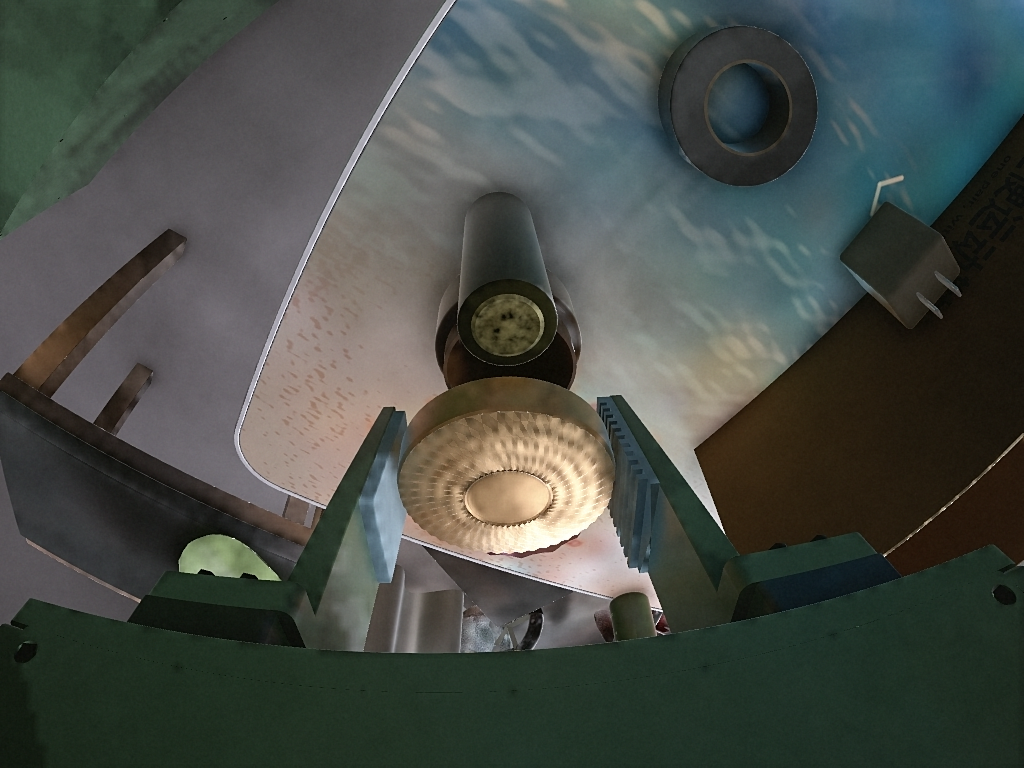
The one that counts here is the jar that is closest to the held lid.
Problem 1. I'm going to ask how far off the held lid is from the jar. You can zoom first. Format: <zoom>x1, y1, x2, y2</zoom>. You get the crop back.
<zoom>320, 180, 710, 570</zoom>
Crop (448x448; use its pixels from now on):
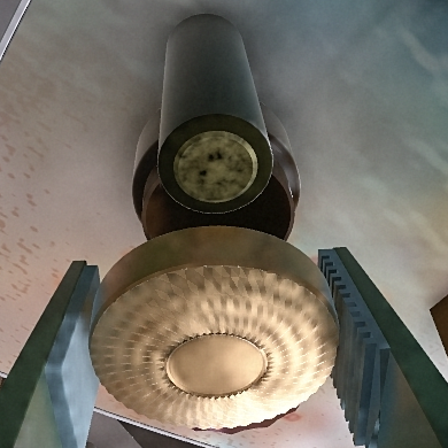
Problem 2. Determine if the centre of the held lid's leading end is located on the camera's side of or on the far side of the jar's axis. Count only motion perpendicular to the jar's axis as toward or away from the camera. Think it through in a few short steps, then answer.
Leading end at [213, 320], jar at [218, 219]
Gap along the axis ≈ 49.5 mm
Pushed straight on, it lands at [205, 198]
Its miss has a component of 22.5 px towards the camera
Scale that way ≈ 2.74 px/mm
Offset = 22.5 / 2.74 = 8.2 mm
Answer: Camera's side
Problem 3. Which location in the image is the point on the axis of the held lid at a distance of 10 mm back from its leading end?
[215, 353]
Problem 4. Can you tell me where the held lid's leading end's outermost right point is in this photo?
[331, 311]
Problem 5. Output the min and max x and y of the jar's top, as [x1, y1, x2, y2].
[141, 153, 294, 277]
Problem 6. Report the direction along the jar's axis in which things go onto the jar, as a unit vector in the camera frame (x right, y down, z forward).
[-0.05, -0.61, 0.79]
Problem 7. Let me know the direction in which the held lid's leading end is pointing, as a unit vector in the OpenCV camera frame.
[-0.05, -0.61, 0.79]
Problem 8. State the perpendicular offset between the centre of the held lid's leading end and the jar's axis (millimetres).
8.9
